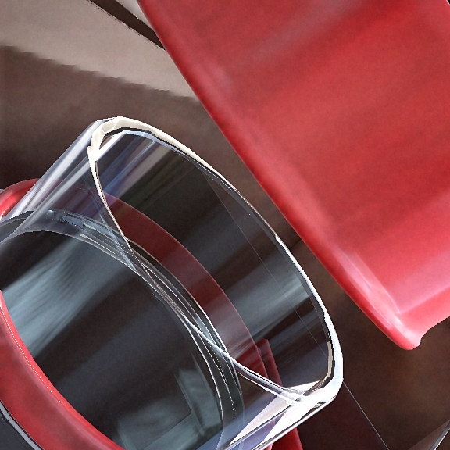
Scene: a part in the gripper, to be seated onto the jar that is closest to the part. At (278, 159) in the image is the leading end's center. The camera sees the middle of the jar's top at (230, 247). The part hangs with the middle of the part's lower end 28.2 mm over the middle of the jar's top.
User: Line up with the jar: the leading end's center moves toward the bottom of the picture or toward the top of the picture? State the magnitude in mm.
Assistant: Down, 9.0 mm
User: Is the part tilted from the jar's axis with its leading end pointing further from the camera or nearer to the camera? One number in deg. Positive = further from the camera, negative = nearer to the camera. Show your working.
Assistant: If it were straight, the part would be seen about 81° from end-on
It's seen about 85° from end-on
Its tail end leans 85 - 81 = 4° further from the camera, so its leading end points nearer to the camera
Final answer: -4
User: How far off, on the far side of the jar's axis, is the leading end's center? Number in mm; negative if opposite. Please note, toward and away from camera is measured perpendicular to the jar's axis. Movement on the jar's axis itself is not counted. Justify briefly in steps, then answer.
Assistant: Leading end at (278, 159), jar at (230, 247)
Gap along the axis ≈ 28.2 mm
Pushed straight on, it lands at (199, 230)
Its miss has a component of 12.1 px nearer to the camera
Scale that way ≈ 1.25 px/mm
Offset = 12.1 / 1.25 = 9.7 mm
Final answer: -9.7
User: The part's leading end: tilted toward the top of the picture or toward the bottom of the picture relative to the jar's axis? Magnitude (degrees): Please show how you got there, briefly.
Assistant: Leading end at (278, 159)
30 mm back along its center line: (380, 81)
If it were straight, that would be at (374, 71)
The difference has a component of 11.2 px toward the bottom of the picture
At about 4.31 px/mm, that's 11.2 / 4.31 = 2.6 mm
Its tail end leans asin(2.6 / 30) = 5° that way, so its leading end points toward the top of the picture
Final answer: Up, 5 degrees
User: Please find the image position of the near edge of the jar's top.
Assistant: (173, 308)
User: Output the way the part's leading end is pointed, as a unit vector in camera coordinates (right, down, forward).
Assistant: [-0.79, 0.57, 0.22]
